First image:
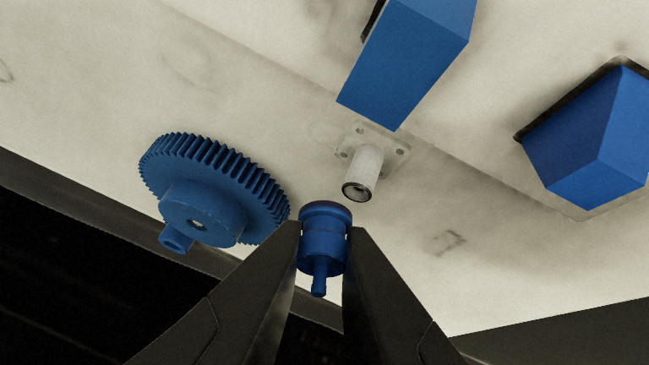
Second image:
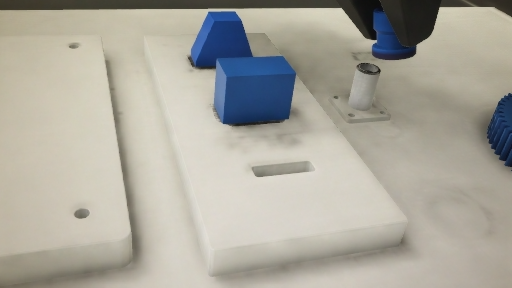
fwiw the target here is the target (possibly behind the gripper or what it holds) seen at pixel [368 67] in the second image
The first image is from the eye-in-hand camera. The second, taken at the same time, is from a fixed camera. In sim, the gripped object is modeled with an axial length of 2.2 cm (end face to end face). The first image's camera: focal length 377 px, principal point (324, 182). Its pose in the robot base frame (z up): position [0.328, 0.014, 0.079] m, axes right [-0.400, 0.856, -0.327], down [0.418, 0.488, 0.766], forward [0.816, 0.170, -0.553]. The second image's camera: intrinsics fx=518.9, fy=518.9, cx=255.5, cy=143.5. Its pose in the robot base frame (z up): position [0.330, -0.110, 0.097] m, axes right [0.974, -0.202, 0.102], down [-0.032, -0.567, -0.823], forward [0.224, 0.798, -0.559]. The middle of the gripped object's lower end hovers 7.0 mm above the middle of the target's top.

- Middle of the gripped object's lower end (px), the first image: (325, 214)
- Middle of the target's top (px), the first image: (356, 193)
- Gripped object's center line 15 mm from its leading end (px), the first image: (320, 266)
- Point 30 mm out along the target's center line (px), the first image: (318, 299)
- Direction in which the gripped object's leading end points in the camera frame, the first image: [0.08, -0.78, 0.62]
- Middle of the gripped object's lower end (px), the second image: (393, 54)
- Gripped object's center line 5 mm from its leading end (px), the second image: (394, 39)
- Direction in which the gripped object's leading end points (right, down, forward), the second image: [0.09, 0.91, 0.41]
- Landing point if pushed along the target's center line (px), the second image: (388, 73)
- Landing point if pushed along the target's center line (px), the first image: (333, 194)
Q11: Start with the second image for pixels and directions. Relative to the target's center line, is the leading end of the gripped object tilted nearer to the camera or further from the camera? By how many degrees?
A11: 6.4° nearer
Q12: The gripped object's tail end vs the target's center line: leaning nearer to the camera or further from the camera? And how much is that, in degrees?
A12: 6.4° further
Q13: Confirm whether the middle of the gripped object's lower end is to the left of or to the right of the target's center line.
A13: Right
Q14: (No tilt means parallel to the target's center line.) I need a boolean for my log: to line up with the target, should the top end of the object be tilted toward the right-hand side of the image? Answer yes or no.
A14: yes
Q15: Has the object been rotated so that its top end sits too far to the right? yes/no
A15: no
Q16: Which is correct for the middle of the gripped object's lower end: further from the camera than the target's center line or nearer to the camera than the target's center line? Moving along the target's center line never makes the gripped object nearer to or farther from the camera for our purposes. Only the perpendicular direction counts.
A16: Nearer
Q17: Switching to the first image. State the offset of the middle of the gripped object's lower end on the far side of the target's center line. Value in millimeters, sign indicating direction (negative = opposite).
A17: 4.2
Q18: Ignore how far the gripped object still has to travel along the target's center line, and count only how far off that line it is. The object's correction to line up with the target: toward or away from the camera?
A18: Toward
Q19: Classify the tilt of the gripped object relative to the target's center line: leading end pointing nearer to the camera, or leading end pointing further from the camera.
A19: Further
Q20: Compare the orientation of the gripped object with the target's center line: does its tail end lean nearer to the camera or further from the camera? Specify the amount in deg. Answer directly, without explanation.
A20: 5.1° nearer
